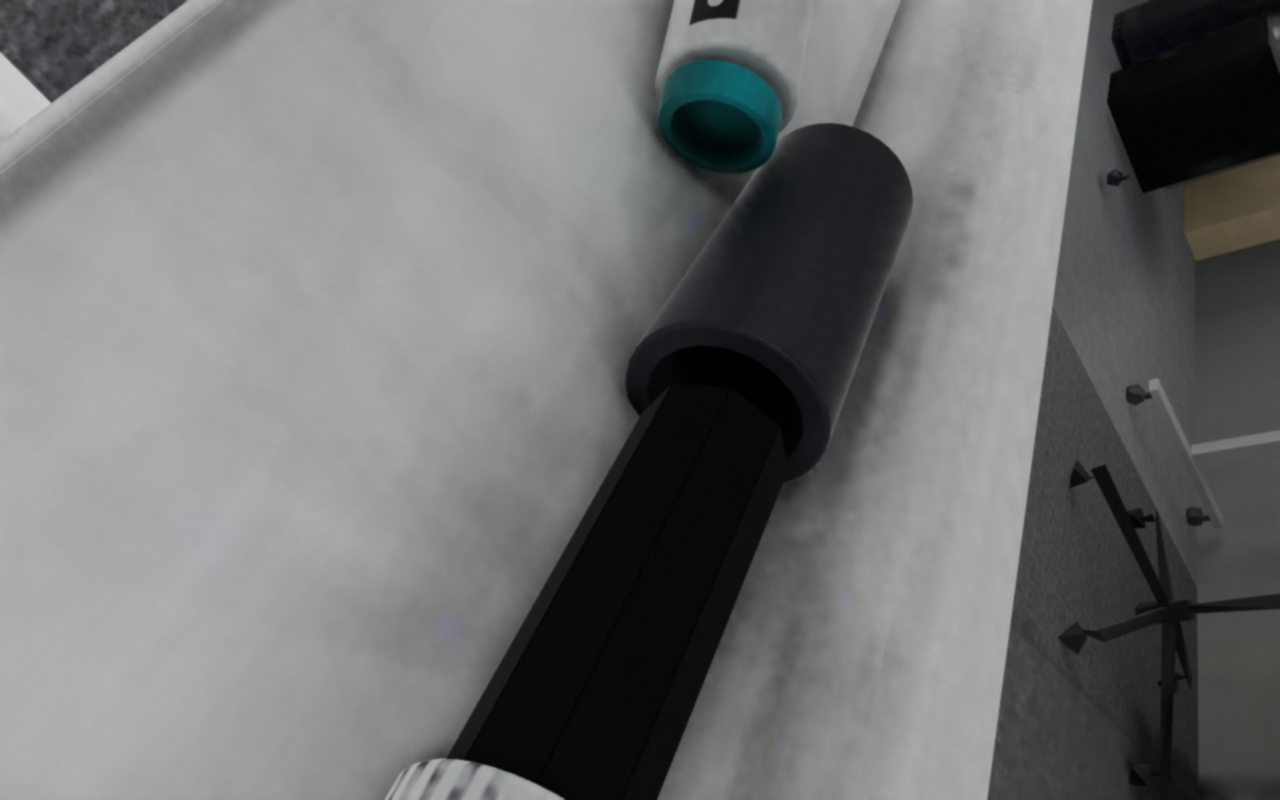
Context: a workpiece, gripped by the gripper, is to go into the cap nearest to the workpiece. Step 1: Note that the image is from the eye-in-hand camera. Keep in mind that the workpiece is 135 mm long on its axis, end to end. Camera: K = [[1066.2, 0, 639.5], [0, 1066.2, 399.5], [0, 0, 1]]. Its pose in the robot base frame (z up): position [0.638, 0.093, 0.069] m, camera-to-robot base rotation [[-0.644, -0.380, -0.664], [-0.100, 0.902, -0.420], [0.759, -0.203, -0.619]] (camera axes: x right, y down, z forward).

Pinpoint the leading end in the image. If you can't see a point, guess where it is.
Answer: [714, 442]

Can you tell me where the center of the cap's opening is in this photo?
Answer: [724, 408]

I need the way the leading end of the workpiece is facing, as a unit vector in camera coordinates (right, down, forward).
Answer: [0.37, -0.63, 0.68]

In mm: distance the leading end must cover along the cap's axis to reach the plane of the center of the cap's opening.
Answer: 6 mm

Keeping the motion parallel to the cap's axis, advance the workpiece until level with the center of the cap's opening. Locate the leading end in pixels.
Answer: [735, 400]

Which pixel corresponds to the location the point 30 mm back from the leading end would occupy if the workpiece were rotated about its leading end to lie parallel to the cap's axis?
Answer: [569, 726]

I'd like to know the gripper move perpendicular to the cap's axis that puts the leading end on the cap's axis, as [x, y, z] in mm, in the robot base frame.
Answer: [-0.5, 0.3, -1.5]

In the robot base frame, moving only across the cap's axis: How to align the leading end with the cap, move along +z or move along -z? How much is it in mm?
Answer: -z, 2 mm

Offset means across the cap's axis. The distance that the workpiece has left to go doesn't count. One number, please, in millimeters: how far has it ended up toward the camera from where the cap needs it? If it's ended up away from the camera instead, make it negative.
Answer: +2 mm

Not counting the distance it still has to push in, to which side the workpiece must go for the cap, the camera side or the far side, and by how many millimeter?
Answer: To the far side, 2 mm.

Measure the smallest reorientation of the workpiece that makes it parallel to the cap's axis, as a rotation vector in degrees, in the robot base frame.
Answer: [-1, 0, 0]

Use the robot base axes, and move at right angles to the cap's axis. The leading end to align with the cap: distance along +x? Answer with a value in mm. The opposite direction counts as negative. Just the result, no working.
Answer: -1

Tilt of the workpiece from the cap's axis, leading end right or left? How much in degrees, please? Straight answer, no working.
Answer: Left, 1°

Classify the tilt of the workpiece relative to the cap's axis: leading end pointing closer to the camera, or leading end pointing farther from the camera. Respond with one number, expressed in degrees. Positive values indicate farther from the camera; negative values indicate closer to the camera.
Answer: 0

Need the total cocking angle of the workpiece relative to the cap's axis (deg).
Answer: 1°
